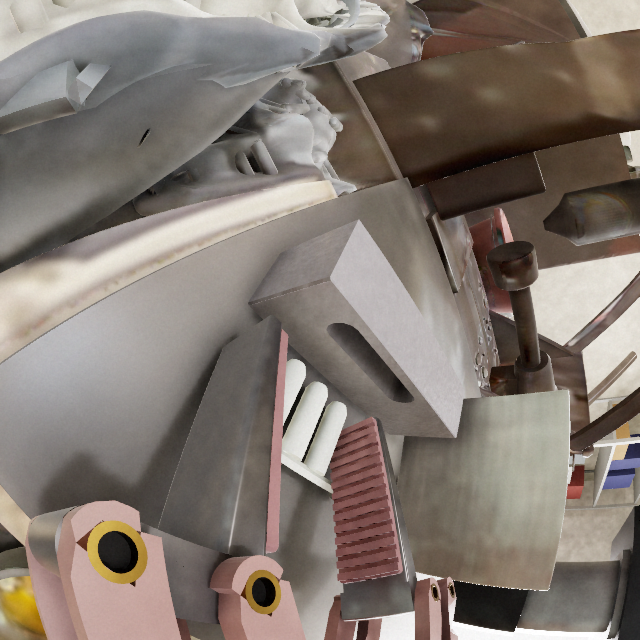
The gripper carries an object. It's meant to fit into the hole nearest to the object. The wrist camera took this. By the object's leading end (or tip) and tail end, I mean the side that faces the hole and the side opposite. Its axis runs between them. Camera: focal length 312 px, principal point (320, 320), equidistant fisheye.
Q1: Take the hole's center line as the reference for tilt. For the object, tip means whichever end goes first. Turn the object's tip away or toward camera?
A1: toward
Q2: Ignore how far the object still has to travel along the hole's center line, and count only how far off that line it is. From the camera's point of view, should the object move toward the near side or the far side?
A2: Toward the near side.
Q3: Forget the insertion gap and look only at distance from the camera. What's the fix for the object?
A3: Move it toward the camera.
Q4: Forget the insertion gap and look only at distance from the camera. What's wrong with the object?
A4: Too far from the camera.
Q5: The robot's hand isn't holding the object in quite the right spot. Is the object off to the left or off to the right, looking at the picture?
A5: It's off to the left.
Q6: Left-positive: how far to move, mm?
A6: -20.8 mm
